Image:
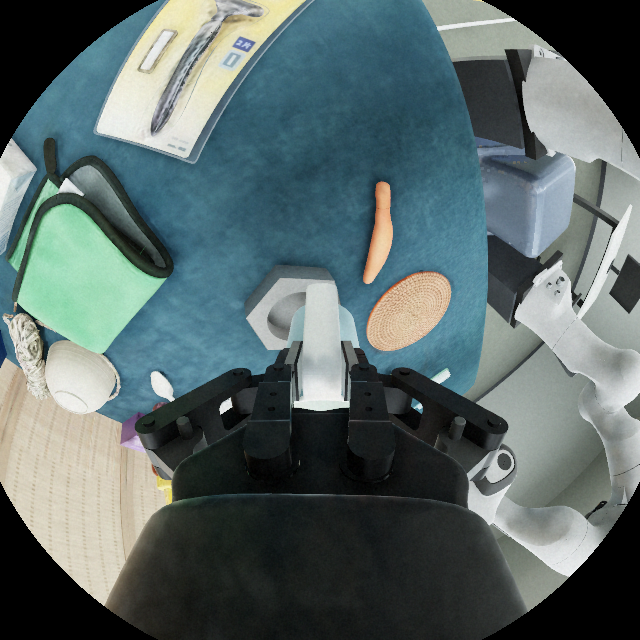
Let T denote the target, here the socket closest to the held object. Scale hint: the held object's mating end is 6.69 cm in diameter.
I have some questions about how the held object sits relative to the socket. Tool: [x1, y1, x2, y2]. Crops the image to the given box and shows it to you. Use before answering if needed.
[200, 230, 410, 440]
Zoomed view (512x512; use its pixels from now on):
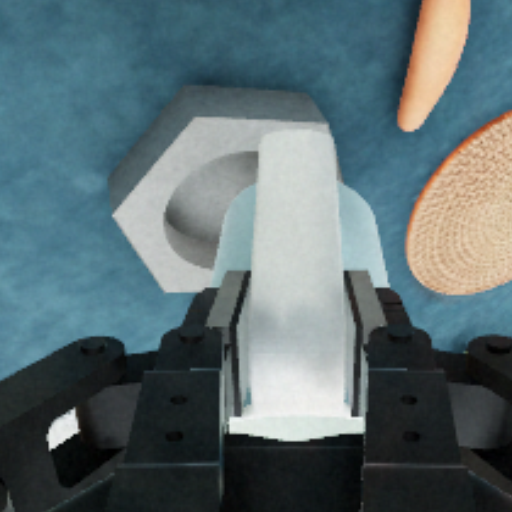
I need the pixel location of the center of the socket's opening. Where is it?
(240, 215)
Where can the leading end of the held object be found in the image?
(299, 226)
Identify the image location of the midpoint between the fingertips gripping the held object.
(297, 315)
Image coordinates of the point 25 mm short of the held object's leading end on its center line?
(299, 272)
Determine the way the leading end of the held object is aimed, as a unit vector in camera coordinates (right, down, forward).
[0.01, -0.73, 0.68]
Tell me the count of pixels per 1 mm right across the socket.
2.3
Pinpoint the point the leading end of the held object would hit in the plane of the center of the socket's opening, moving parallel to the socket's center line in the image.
(288, 203)
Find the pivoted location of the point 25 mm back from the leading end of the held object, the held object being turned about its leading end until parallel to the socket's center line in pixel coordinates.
(319, 267)
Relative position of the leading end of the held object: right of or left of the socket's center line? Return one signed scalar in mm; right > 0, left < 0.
21.6
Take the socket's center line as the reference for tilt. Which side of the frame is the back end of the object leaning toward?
Left
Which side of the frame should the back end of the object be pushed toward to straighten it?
Right
